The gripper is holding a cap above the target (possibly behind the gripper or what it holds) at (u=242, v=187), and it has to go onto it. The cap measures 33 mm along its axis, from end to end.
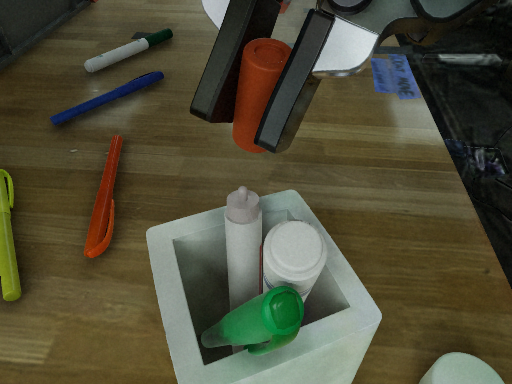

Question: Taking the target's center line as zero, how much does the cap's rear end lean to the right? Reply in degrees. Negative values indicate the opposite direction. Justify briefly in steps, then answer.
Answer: Bottom at (254, 135)
30 mm back along its center line: (268, 61)
If it were straight, that would be at (254, 49)
The difference has a component of 13.0 px to the right
At about 3.52 px/mm, that's 13.0 / 3.52 = 3.7 mm
Its rear end leans asin(3.7 / 30) = 7° that way, so its bottom points to the left
Final answer: 7
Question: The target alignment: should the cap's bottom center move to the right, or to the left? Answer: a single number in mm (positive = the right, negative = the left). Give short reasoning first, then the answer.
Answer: Bottom at (254, 135), target at (242, 187)
Gap along the axis ≈ 16.8 mm
Pushed straight on, it lands at (254, 172)
Its miss has a component of 12.5 px to the right
Scale that way ≈ 2.71 px/mm
Offset = 12.5 / 2.71 = 4.6 mm
Final answer: -4.6
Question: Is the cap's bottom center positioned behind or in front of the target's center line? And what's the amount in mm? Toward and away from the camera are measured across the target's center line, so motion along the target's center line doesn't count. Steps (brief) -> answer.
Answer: Bottom at (254, 135), target at (242, 187)
Gap along the axis ≈ 16.8 mm
Pushed straight on, it lands at (254, 172)
Its miss has a component of 14.7 px away from the viewer
Scale that way ≈ 1.81 px/mm
Offset = 14.7 / 1.81 = 8.1 mm
Final answer: behind, 8.1 mm
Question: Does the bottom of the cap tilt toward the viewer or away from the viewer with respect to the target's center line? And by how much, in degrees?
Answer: away, 12°
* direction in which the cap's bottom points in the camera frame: [-0.13, 0.56, 0.82]
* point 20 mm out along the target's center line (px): (241, 142)
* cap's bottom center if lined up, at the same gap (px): (241, 150)
